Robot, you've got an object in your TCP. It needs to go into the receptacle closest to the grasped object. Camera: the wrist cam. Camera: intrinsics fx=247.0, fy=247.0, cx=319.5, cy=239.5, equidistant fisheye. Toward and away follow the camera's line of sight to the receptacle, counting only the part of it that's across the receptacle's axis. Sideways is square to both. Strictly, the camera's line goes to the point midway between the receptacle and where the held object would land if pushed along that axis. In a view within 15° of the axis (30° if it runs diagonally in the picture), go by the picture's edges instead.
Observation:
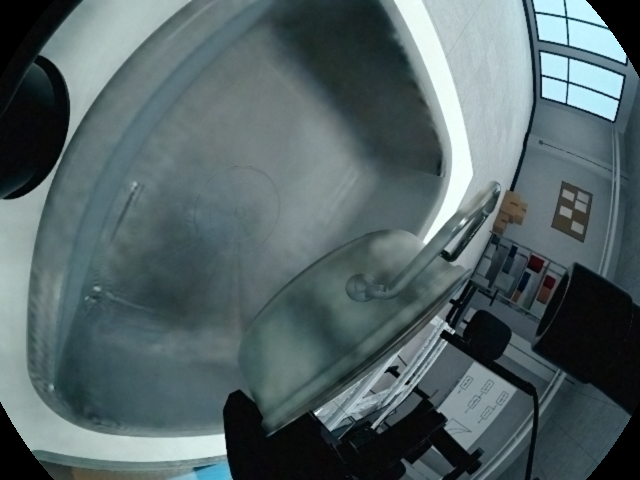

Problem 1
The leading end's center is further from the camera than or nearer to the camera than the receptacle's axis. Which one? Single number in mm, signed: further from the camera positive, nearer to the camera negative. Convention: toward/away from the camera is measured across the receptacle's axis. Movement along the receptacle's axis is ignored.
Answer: 15
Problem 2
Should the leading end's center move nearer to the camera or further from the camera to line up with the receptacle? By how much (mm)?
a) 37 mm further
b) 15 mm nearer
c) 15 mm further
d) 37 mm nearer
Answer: b
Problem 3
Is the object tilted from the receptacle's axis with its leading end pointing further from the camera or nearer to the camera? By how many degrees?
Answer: Nearer, 13 degrees
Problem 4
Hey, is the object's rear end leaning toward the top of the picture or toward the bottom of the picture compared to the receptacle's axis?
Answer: Down
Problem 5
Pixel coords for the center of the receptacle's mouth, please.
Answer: (301, 273)
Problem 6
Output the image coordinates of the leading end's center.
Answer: (329, 306)
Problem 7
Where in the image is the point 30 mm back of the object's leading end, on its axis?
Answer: (375, 362)
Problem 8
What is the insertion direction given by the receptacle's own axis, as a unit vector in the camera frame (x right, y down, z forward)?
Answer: [-0.62, -0.39, 0.68]
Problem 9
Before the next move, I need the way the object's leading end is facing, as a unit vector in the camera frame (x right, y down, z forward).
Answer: [-0.57, -0.63, 0.53]
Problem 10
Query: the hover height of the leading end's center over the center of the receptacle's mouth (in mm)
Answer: 11 mm
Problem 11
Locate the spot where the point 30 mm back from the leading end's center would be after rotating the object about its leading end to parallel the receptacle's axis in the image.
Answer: (383, 350)
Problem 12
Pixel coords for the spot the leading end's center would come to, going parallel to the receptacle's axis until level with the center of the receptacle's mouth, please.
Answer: (313, 292)
